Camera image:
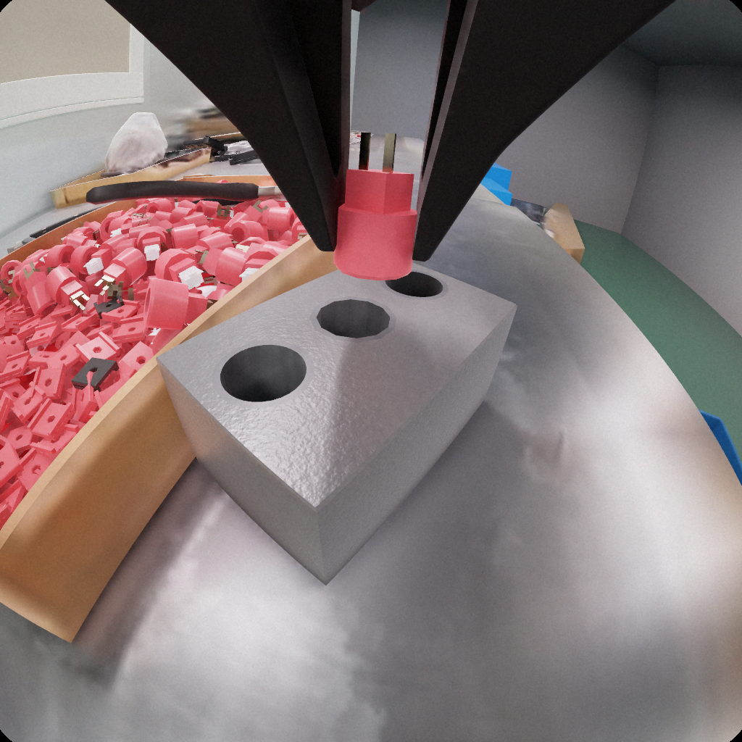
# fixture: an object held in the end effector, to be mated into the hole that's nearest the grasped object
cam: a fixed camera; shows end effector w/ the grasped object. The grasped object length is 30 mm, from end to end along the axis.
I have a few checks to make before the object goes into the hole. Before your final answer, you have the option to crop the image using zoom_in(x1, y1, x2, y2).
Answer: zoom_in(180, 70, 540, 430)
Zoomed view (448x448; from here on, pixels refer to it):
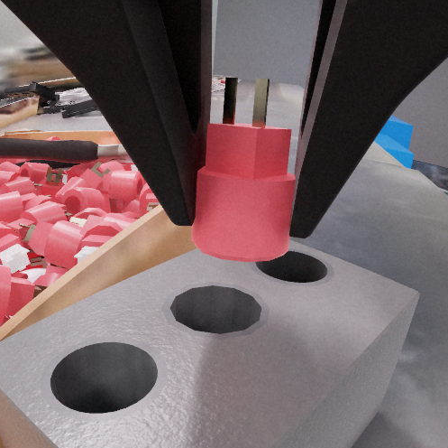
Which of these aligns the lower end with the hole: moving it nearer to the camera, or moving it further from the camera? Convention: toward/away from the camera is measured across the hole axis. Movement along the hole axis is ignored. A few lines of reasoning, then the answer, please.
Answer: Lower end at (240, 246), hole at (216, 307)
Gap along the axis ≈ 14.1 mm
Pushed straight in, it lands at (234, 312)
Its miss has a component of 3.9 px nearer to the camera
Scale that way ≈ 2.68 px/mm
Offset = 3.9 / 2.68 = 1.5 mm
=> further
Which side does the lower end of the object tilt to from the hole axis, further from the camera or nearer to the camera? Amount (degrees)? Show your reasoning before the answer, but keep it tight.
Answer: Lower end at (240, 246)
20 mm back along its center line: (249, 134)
If it were straight, that would be at (250, 135)
The difference has a component of 1.5 px further from the camera
At about 0.92 px/mm, that's 1.5 / 0.92 = 1.6 mm
Its tail end leans asin(1.6 / 20) = 5° that way, so its lower end points nearer to the camera
=> nearer, 5°
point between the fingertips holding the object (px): (244, 209)
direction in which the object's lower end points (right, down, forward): [-0.07, 0.82, 0.57]
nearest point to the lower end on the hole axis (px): (220, 241)
